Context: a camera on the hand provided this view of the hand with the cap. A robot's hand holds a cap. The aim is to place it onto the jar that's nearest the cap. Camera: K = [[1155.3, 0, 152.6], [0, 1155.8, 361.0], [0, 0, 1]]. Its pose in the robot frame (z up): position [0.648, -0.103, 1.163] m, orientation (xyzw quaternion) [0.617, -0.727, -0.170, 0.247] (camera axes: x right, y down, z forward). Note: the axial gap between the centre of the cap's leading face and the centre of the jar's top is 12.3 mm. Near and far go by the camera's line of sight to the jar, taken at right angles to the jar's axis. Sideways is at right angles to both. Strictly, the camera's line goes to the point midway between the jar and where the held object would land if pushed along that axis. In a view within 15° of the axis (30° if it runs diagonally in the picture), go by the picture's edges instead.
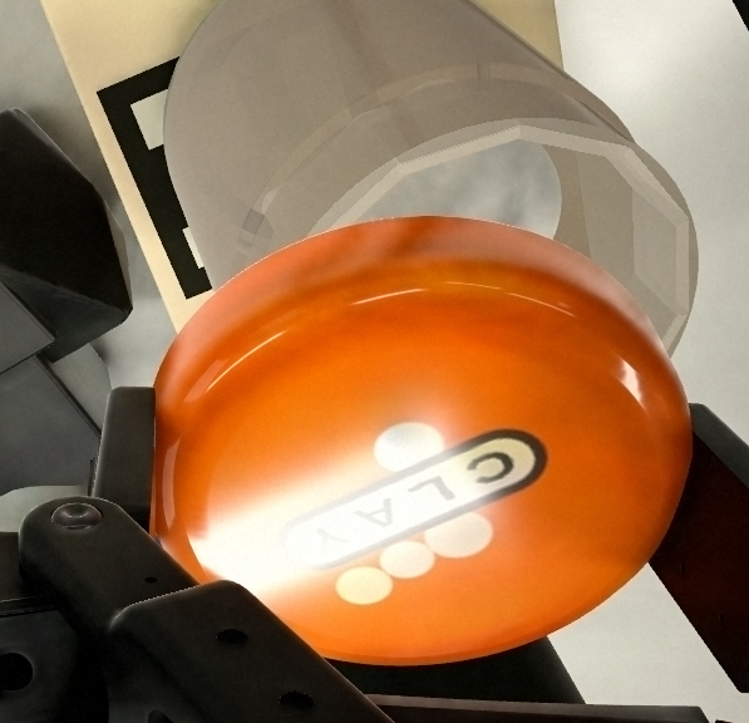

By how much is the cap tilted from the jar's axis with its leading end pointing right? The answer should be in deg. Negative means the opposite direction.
12
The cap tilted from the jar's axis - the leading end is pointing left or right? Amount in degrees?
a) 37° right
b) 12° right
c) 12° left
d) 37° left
b
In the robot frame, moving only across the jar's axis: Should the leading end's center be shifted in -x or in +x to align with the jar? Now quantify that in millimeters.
+x, 6 mm
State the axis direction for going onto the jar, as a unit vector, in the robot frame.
[0.00, 0.00, -1.00]
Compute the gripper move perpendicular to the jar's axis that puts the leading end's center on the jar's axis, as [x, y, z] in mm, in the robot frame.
[5.8, -16.8, 0.0]
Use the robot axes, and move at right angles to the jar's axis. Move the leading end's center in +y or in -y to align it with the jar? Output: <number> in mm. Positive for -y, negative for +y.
17
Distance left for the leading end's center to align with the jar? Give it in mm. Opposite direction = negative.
-18
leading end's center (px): [401, 433]
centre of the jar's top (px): [483, 333]
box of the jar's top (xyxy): [274, 131, 691, 498]
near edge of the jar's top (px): [390, 171]
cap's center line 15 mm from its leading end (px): [414, 508]
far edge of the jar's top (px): [559, 464]
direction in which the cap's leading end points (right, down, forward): [0.05, -0.61, 0.79]
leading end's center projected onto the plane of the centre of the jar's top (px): [374, 384]
